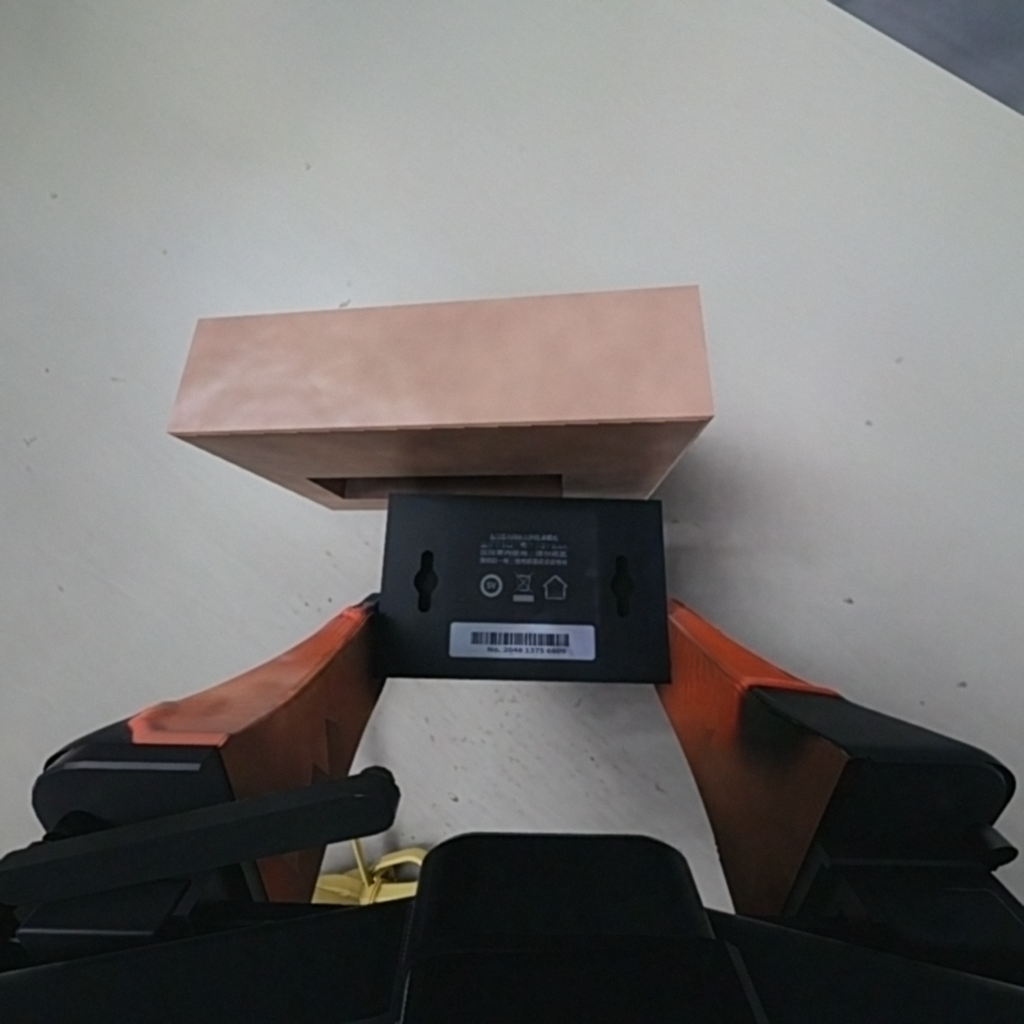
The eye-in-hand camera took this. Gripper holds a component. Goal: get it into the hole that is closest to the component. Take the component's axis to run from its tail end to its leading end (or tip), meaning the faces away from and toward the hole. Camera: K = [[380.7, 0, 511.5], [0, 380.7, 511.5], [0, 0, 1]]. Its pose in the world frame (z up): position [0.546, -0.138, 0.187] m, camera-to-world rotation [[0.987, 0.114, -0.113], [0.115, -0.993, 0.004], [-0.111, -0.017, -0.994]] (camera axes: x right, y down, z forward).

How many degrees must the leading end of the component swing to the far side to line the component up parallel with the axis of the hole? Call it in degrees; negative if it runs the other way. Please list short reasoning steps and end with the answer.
Leading end at (523, 504)
50 mm back along its center line: (521, 664)
If it were straight, that would be at (521, 666)
The difference has a component of 1.9 px to the far side
At about 0.59 px/mm, that's 1.9 / 0.59 = 3.2 mm
Its tail end leans asin(3.2 / 50) = 4° that way, so its leading end points to the near side
Answer: 4
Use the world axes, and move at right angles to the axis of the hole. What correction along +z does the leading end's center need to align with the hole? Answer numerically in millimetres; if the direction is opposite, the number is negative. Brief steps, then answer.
Move right ≈ -28.1 mm, along [0.98, 0.07, -0.19]
Move to the far side ≈ 5.1 mm, along [-0.17, -0.26, -0.95]
z: -28.1 × -0.19 + 5.1 × -0.95 = 0.5 mm
Answer: 0.5
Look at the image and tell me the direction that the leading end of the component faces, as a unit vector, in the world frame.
[-0.11, 0.98, -0.18]
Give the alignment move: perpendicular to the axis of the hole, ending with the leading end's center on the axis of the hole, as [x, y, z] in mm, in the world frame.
[-28.4, -3.2, 0.6]
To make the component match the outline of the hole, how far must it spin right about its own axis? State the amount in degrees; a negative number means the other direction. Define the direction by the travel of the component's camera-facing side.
-7
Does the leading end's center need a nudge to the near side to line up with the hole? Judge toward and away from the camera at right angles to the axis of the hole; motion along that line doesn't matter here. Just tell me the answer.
no
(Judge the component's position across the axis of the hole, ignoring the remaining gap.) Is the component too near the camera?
Yes
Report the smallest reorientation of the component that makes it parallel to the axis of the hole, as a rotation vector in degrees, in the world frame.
[-4, 0, 0]
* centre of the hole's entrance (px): (440, 488)
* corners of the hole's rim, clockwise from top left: (305, 478), (564, 474), (562, 497), (344, 499)
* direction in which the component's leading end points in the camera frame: [0.02, -0.98, 0.19]
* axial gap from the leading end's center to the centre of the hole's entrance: 5.8 mm
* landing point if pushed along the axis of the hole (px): (524, 487)
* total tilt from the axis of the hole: 4°
